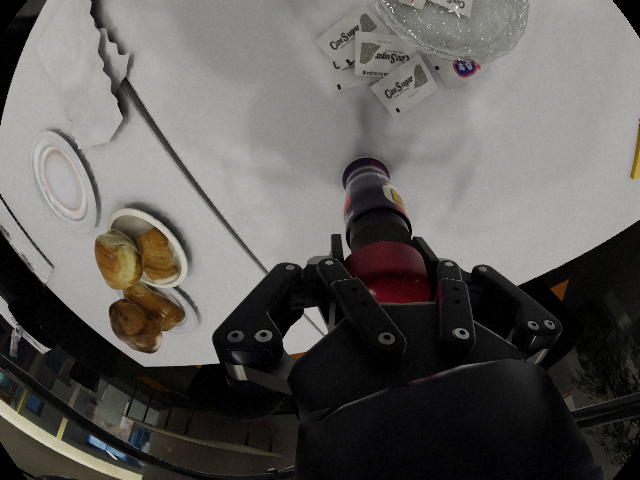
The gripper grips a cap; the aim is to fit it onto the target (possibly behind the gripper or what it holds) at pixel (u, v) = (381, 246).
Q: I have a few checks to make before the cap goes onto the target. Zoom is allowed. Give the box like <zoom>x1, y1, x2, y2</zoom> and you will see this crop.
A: <zoom>310, 180, 450, 320</zoom>
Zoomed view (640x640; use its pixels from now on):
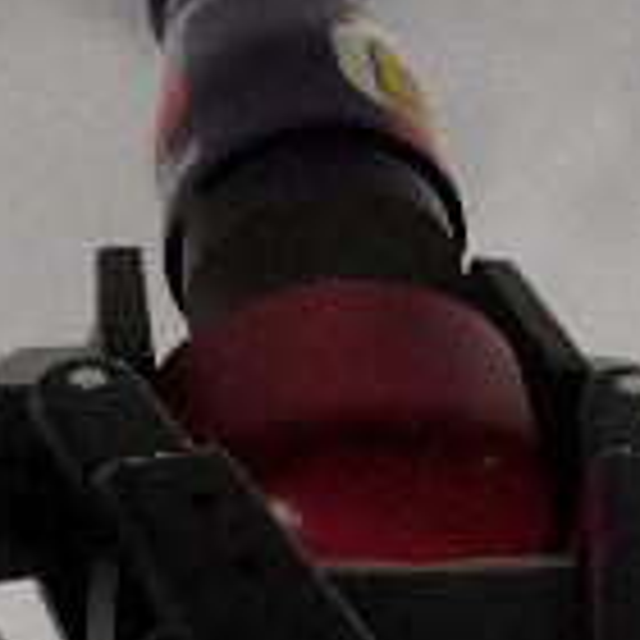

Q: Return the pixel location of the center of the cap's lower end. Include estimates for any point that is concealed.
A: (329, 427)

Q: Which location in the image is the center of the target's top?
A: (327, 303)

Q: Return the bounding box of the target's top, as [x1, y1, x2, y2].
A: [187, 185, 463, 405]

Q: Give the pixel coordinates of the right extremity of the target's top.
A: (466, 274)

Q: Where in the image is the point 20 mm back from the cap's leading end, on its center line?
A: (349, 553)

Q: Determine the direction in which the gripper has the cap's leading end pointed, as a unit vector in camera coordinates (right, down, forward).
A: [0.04, -0.65, 0.76]

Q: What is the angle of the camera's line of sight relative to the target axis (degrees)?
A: 40°

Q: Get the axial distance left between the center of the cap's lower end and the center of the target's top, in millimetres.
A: 28.0 mm

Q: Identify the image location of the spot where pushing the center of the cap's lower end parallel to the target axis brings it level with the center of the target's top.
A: (304, 290)

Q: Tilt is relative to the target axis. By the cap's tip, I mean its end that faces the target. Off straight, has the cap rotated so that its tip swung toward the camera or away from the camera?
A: Toward the camera

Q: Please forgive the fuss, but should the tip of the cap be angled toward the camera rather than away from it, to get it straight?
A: No

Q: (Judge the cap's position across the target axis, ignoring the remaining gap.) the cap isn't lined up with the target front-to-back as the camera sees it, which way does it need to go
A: back, away from the camera

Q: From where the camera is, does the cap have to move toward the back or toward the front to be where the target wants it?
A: back
